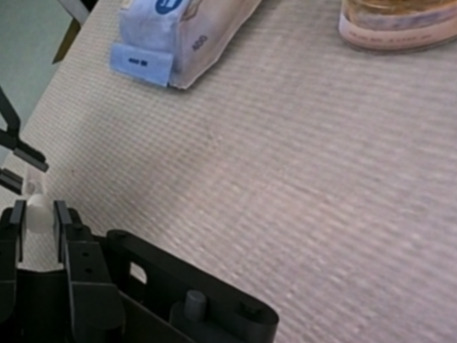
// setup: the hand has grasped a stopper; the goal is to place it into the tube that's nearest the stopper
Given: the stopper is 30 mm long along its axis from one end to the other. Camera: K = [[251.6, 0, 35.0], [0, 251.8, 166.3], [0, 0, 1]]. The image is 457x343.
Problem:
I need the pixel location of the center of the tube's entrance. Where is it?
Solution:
(34, 191)

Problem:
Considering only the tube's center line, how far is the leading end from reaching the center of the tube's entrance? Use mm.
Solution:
Hard to tell from this far: probably 11 to 32 mm. A closer look would help.

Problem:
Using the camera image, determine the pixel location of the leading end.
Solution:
(39, 204)

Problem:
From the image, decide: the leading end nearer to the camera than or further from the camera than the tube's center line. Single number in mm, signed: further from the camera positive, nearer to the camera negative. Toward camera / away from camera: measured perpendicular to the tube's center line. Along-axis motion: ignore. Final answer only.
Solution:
4.5

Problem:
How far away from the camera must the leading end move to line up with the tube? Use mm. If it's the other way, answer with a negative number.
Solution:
-4.5

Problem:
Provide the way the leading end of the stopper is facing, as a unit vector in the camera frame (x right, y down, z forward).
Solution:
[0.01, -0.18, 0.98]

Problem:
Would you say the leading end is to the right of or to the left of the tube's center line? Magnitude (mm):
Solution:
3.4 mm right

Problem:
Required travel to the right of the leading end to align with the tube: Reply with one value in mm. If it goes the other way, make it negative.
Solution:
-3.4

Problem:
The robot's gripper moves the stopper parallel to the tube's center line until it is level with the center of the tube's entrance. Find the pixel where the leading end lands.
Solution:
(38, 197)

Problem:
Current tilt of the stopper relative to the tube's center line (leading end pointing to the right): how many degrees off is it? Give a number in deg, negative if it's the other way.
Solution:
1.1
